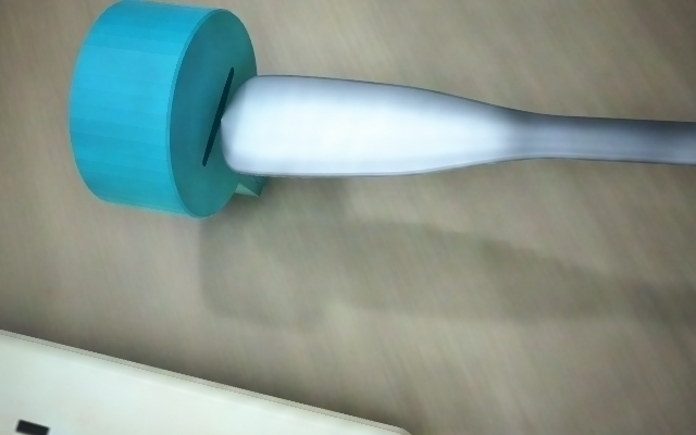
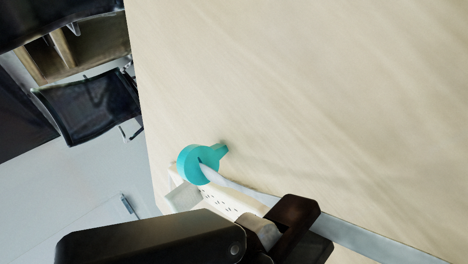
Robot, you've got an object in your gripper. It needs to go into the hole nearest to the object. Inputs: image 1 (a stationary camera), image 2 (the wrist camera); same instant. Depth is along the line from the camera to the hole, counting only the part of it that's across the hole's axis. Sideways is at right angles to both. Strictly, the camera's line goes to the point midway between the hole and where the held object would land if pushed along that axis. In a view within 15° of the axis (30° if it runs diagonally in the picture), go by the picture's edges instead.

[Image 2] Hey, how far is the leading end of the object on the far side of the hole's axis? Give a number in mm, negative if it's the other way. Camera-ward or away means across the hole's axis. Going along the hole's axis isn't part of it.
-0.3
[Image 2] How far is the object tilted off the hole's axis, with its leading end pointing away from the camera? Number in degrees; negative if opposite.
4
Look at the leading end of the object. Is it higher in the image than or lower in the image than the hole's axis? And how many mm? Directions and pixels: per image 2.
4.6 mm lower
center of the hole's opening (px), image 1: (218, 116)
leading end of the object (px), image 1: (222, 120)
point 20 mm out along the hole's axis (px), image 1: (307, 128)
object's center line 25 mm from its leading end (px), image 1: (337, 129)
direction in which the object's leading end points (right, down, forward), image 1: [-0.96, -0.10, 0.27]
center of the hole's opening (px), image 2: (202, 165)
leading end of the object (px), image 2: (202, 170)
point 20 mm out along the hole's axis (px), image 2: (211, 168)
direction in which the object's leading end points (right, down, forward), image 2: [-0.51, -0.03, 0.86]
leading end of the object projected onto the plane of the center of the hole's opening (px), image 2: (200, 169)
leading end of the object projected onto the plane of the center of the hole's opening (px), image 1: (209, 119)
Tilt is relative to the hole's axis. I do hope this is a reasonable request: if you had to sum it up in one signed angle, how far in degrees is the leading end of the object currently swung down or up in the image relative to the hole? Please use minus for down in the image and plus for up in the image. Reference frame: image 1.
-3°
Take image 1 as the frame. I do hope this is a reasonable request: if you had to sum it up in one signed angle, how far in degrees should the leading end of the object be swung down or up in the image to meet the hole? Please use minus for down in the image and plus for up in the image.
+3°
